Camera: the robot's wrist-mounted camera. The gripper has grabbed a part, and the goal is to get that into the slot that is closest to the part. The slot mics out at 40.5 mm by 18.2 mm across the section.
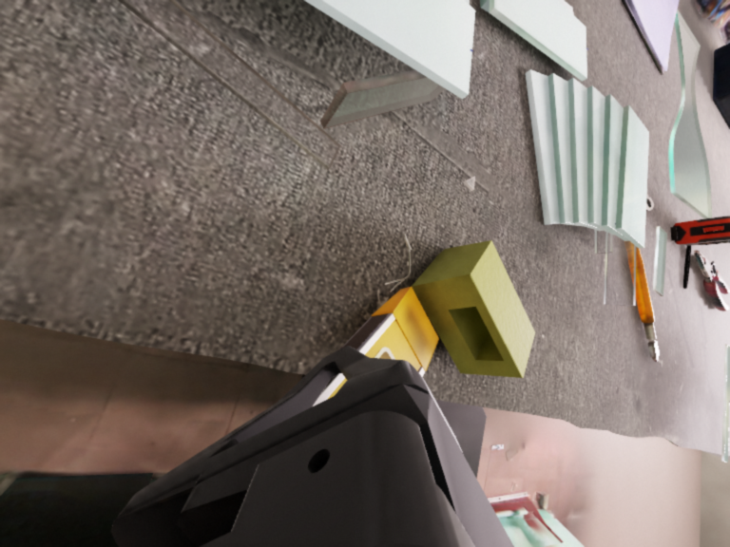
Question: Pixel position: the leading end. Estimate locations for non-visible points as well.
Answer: (420, 313)
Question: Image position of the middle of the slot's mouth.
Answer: (475, 335)
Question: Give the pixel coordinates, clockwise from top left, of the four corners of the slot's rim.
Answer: (448, 309), (475, 306), (504, 361), (475, 360)
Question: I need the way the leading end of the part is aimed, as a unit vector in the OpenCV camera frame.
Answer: [0.56, -0.45, 0.69]
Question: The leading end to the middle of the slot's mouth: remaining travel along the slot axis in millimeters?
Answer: 9 mm
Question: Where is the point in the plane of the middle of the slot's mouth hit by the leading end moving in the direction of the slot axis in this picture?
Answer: (426, 305)
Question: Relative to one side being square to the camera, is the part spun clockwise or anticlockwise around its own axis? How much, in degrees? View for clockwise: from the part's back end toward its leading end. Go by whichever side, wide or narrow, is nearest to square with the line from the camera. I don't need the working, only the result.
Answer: 34° clockwise
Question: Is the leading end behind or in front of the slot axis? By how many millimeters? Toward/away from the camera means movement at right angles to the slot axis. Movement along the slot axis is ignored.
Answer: 1 mm in front
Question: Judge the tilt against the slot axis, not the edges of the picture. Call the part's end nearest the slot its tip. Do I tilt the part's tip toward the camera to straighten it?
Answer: Yes.
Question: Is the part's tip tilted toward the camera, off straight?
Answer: No.
